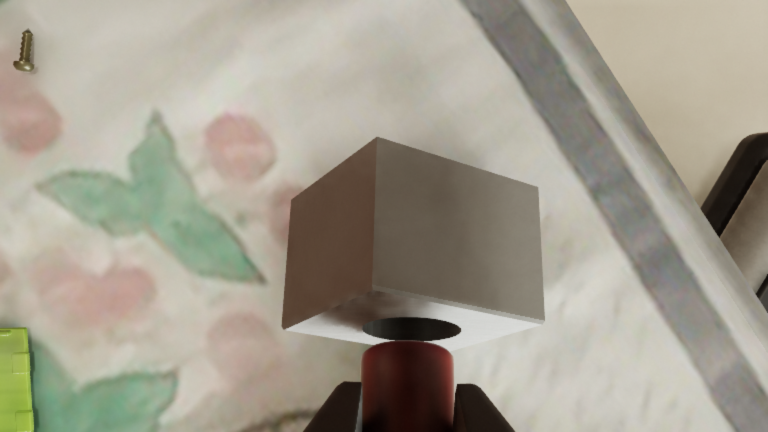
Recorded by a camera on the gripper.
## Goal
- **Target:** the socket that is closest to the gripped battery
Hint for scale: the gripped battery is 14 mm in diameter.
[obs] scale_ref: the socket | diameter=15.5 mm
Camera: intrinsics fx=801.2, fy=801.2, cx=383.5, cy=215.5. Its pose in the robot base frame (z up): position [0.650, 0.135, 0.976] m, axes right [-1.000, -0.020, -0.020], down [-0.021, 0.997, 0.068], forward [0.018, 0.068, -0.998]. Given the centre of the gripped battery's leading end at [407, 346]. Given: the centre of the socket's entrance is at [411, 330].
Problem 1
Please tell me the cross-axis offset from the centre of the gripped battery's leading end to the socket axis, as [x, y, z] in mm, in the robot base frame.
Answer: [-0.6, 0.7, -1.3]

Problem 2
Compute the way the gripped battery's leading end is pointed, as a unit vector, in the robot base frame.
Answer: [0.01, -0.85, -0.53]

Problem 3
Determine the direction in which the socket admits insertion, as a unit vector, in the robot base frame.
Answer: [0.00, -0.90, -0.44]

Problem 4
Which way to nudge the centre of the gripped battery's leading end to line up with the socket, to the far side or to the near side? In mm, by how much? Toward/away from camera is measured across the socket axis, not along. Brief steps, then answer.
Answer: Leading end at [407, 346], socket at [411, 330]
Gap along the axis ≈ 3.0 mm
Pushed straight in, it lands at [407, 327]
Its miss has a component of 2.4 px to the near side
Scale that way ≈ 1.58 px/mm
Offset = 2.4 / 1.58 = 1.5 mm
Answer: 1.5 mm to the far side

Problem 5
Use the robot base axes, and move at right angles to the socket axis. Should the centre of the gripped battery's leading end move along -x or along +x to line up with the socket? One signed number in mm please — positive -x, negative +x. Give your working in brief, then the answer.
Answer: Move right ≈ 0.6 mm, along [-1.00, -0.01, 0.02]
Move to the far side ≈ 1.5 mm, along [-0.02, 0.44, -0.90]
x: 0.6 × -1.0 + 1.5 × -0.02 = -0.6 mm
Answer: 0.6
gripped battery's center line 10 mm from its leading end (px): [406, 412]
